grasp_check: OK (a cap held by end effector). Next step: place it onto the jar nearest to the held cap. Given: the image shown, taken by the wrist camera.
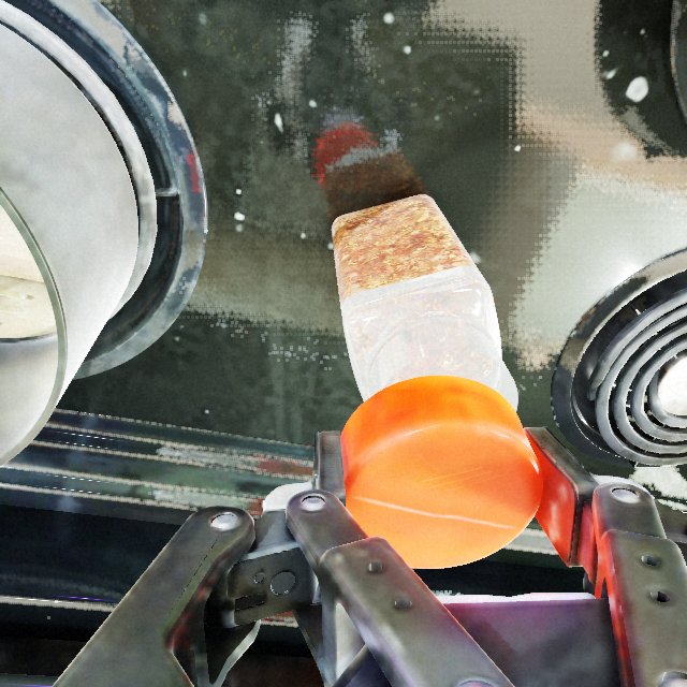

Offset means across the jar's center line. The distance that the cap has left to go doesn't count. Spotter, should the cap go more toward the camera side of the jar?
No

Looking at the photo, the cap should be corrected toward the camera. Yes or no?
No

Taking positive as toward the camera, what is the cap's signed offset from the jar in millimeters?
+8.7 mm

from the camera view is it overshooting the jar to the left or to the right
to the left
